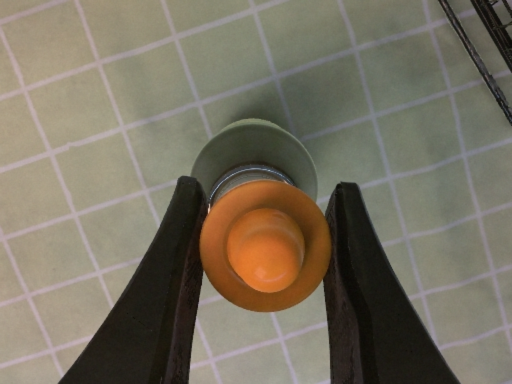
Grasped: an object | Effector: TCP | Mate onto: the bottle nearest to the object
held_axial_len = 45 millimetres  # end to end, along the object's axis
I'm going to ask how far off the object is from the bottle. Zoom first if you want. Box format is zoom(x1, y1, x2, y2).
zoom(150, 110, 410, 370)
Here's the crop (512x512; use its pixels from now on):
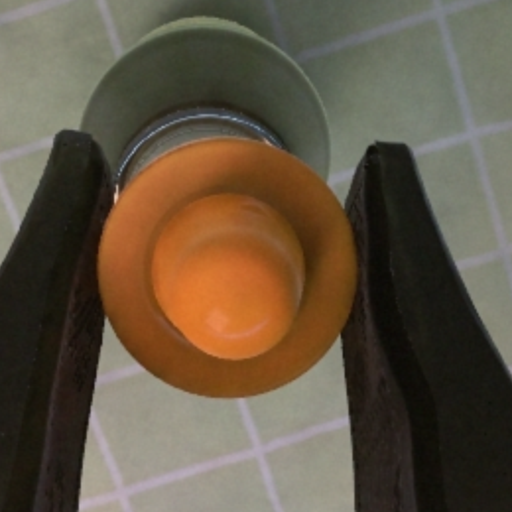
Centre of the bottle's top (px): (206, 208)
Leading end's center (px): (224, 254)
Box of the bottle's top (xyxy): [126, 129, 285, 285]
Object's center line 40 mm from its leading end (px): (234, 294)
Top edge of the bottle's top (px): (206, 129)
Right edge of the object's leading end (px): (342, 254)

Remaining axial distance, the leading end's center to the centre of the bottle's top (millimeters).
Hard to tell when looking along the axis: about 14 to 30 mm. A side view would settle it.
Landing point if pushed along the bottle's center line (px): (219, 207)

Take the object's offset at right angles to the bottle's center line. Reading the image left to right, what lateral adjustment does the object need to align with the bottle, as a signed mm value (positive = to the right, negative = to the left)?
-2.1 mm

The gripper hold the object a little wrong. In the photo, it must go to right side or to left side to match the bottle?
Left side

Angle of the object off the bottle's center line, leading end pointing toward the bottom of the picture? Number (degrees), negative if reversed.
11

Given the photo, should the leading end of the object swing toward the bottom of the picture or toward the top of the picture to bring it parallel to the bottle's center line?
Up
